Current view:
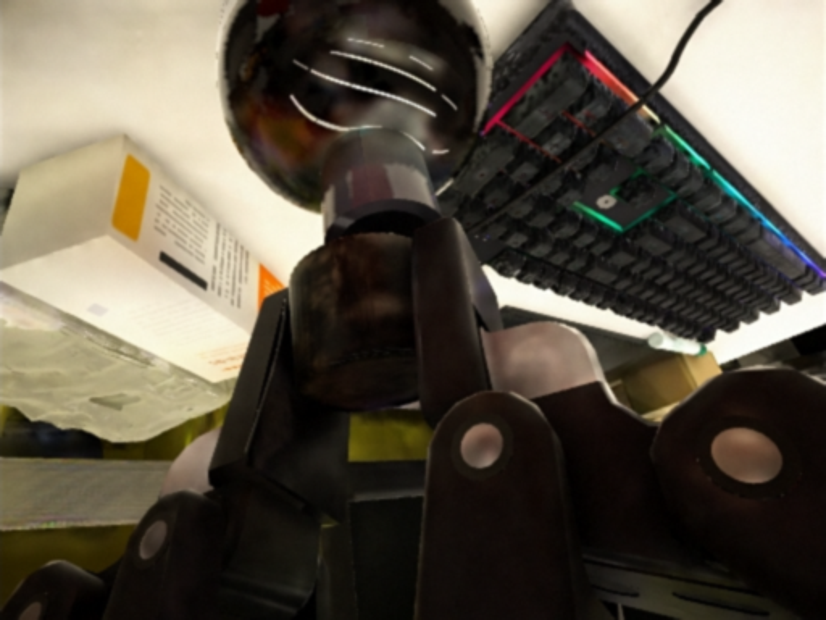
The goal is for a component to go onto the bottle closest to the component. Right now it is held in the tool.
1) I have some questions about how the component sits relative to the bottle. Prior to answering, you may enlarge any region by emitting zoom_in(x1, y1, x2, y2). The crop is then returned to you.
zoom_in(220, 140, 510, 430)
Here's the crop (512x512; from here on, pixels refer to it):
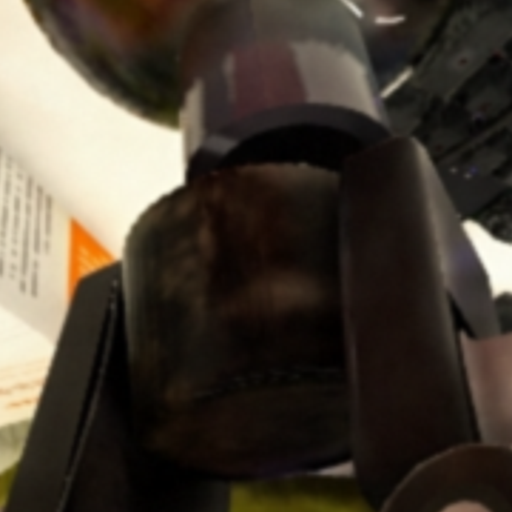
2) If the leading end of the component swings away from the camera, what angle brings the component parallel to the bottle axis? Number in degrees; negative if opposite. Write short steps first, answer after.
If it were straight, the component would be seen about 57° from end-on
It's seen about 57° from end-on
Its rear end leans 57 - 57 = 0°
Final answer: 0
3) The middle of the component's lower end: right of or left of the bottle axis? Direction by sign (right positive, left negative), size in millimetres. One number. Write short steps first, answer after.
Leading end at [258, 247], bottle at [292, 179]
Gap along the axis ≈ 5.9 mm
Pushed straight on, it lands at [251, 200]
Its miss has a component of 44.6 px left
Scale that way ≈ 9.65 px/mm
Offset = 44.6 / 9.65 = 4.6 mm
Final answer: -4.6
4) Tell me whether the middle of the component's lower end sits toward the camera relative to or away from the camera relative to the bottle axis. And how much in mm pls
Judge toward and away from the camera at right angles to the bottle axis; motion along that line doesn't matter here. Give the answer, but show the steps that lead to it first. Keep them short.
Leading end at [258, 247], bottle at [292, 179]
Gap along the axis ≈ 5.9 mm
Pushed straight on, it lands at [251, 200]
Its miss has a component of 15.1 px away from the camera
Scale that way ≈ 5.8 px/mm
Offset = 15.1 / 5.8 = 2.6 mm
Final answer: Away, 2.6 mm
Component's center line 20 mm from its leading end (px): [285, 432]
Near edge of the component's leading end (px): [240, 163]
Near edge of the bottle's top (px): [284, 104]
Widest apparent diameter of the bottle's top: 217 px
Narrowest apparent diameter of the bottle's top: 133 px
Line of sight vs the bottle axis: 53°
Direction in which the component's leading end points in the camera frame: [-0.17, -0.86, 0.48]
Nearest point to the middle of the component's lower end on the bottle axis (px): [301, 226]
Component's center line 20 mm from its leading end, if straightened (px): [285, 433]
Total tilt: 1°
